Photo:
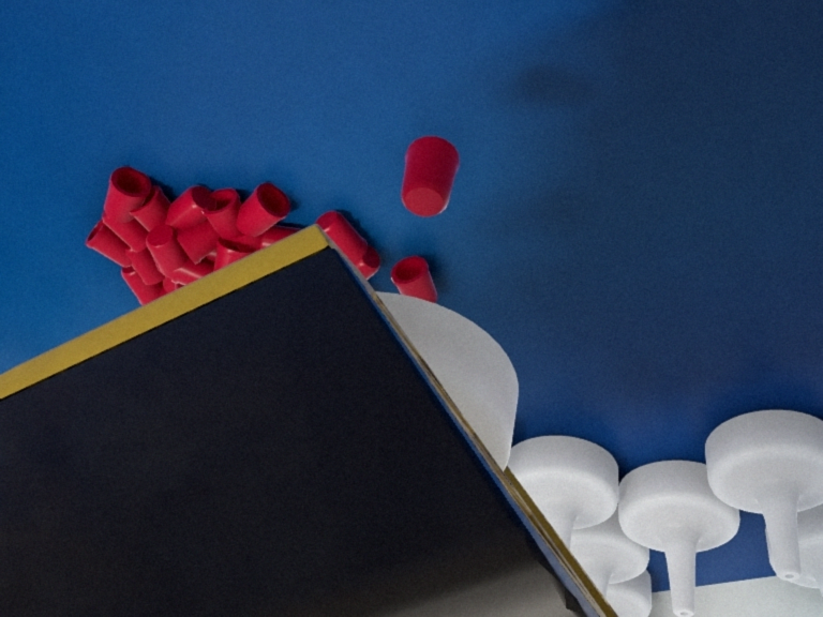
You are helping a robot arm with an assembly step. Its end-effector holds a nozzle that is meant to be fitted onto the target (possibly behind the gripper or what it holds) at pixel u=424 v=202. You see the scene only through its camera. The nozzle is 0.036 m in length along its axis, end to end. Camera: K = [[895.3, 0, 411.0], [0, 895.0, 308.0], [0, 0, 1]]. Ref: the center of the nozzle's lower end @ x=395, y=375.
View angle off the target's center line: 42°
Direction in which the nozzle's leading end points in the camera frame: [0.19, -0.74, 0.65]
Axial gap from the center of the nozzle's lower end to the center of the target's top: 0.0291 m
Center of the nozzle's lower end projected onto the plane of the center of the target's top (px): x=424, y=224
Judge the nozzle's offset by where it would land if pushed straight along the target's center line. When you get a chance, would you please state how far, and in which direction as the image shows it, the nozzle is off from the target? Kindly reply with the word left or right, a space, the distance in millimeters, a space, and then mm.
right 0.7 mm
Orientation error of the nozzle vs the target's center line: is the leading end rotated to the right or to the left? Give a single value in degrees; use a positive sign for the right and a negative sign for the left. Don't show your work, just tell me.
3
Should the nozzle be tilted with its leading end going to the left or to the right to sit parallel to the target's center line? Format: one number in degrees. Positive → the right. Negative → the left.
-3
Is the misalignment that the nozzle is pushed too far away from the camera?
Yes
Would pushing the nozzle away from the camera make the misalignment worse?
Yes
